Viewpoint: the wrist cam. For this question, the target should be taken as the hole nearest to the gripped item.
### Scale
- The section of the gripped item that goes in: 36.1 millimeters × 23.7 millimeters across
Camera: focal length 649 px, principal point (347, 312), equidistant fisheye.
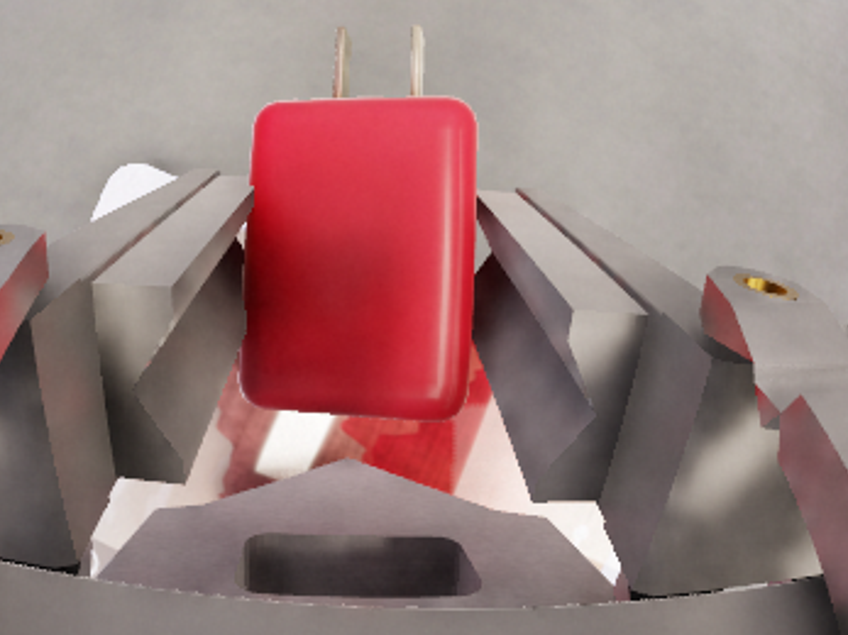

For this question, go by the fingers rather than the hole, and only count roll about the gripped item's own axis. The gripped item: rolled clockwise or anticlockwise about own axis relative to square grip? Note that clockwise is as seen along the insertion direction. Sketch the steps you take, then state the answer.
Across its leading end, its midline runs from (259, 401) to (459, 415)
Square in the fingers, that would run from (254, 404) to (458, 412)
So it's rolled about 12° clockwise
So: clockwise
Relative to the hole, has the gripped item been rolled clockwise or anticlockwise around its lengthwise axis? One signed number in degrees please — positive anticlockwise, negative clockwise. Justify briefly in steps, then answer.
Across its leading end, its midline runs from (259, 401) to (459, 415)
Matched to the hole, that would run from (254, 404) to (458, 411)
So it's rolled about 13° clockwise
So: -13
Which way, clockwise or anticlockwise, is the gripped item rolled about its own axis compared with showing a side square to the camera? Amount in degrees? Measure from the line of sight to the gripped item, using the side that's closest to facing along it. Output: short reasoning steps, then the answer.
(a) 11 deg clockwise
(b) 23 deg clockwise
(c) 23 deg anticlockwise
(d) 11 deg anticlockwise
Across its leading end, its midline runs from (259, 401) to (459, 415)
Square to the camera, that would run from (254, 404) to (458, 412)
So it's rolled about 11° clockwise
So: a
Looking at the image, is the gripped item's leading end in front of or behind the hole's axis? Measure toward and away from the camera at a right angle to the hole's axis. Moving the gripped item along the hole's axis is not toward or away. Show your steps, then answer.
Leading end at (356, 409), hole at (356, 563)
Gap along the axis ≈ 25.4 mm
Pushed straight in, it lands at (351, 554)
Its miss has a component of 8.4 px away from the viewer
Scale that way ≈ 2.24 px/mm
Offset = 8.4 / 2.24 = 3.8 mm
So: behind
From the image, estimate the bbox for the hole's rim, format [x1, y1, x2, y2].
[226, 531, 489, 595]
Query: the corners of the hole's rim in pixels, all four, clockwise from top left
(249, 531), (457, 535), (489, 595), (226, 591)
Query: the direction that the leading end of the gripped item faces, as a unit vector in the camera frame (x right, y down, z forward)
[-0.04, 1.00, 0.02]
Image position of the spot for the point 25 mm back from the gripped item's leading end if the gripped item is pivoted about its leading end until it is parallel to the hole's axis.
(361, 255)
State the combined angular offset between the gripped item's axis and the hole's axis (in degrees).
1
